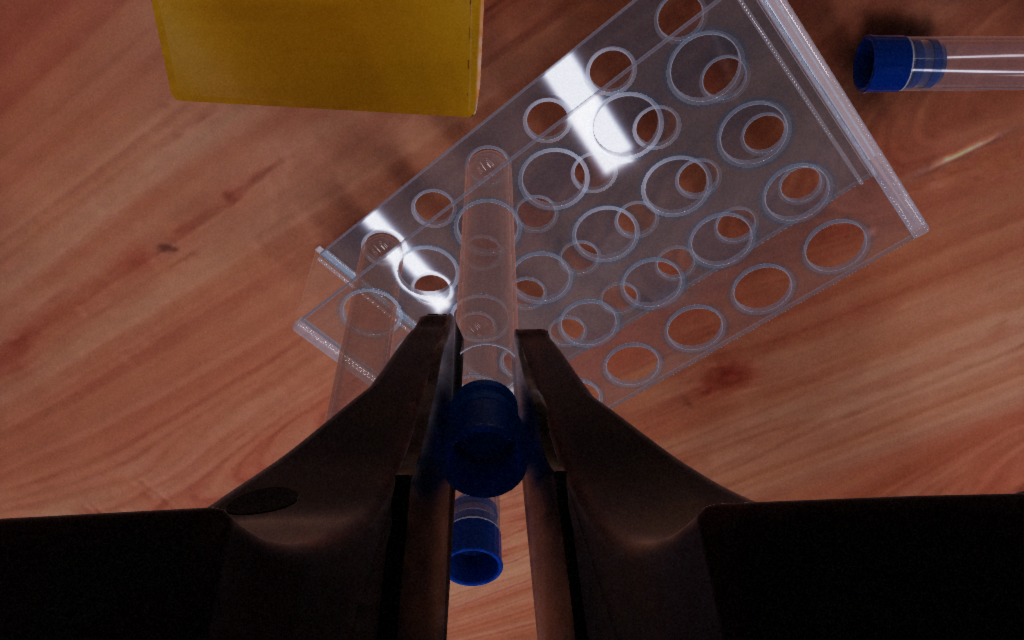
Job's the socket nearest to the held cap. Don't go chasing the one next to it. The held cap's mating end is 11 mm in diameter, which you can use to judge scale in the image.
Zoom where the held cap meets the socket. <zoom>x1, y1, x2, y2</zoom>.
<zoom>330, 260, 630, 560</zoom>
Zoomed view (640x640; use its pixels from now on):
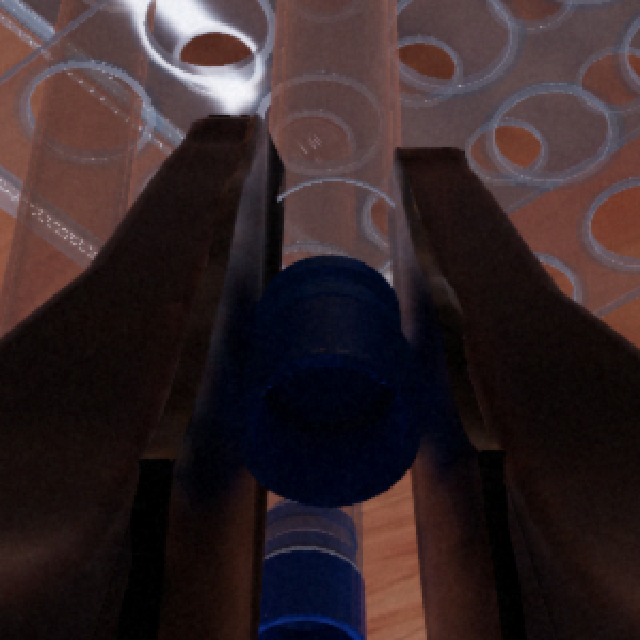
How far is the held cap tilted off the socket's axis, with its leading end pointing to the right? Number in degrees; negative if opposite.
-1
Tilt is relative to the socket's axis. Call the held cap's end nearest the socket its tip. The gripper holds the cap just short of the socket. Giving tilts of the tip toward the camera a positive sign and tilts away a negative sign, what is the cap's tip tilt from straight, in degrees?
-14°
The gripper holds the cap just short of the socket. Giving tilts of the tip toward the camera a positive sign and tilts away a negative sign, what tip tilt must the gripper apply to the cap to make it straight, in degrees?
+14°
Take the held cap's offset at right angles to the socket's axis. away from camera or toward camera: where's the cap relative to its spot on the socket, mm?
toward camera, 3.1 mm
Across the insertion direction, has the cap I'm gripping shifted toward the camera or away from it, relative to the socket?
It has shifted toward the camera.
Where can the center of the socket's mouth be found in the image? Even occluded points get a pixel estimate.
[333, 232]
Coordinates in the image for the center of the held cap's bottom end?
[329, 306]
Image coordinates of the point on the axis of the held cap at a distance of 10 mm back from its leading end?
[328, 379]
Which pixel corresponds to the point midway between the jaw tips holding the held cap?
[326, 121]
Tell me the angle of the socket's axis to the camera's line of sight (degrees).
44 degrees
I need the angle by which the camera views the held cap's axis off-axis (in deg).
32 degrees
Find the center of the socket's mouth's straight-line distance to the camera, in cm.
14.7 cm
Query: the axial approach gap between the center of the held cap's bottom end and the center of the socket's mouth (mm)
11.6 mm
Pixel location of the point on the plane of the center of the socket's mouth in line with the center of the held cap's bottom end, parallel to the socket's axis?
[331, 205]
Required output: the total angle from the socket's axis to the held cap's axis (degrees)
15 degrees
